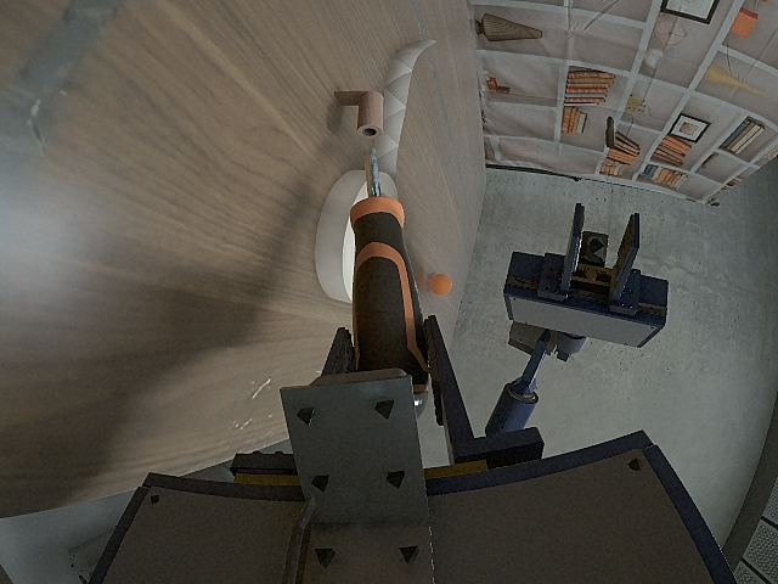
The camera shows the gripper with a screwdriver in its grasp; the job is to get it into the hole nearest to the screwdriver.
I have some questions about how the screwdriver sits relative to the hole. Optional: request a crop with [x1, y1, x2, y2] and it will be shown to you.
[320, 80, 450, 210]
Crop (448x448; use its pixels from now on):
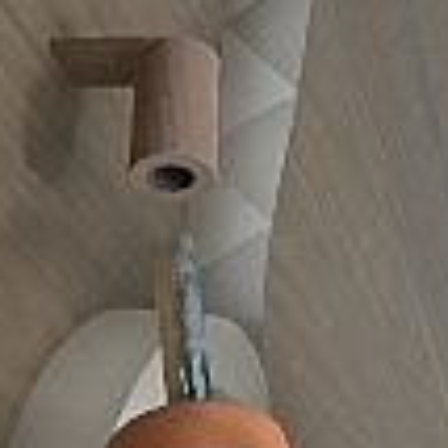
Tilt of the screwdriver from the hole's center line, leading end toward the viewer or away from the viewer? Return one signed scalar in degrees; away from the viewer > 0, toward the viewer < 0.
12
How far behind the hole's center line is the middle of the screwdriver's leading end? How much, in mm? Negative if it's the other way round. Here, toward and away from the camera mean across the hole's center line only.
7
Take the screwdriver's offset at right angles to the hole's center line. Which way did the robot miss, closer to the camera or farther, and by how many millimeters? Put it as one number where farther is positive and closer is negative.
+7 mm
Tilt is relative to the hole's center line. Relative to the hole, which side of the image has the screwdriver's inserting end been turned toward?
Left
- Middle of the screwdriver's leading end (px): (172, 246)
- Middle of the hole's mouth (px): (172, 178)
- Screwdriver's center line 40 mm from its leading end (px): (190, 406)
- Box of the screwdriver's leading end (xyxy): [151, 232, 193, 260]
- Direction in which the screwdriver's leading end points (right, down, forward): [-0.11, -0.93, 0.35]
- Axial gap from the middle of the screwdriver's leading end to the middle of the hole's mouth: 12 mm
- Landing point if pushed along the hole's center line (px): (174, 196)
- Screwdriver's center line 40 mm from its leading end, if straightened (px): (166, 429)
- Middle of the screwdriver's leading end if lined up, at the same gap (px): (169, 228)
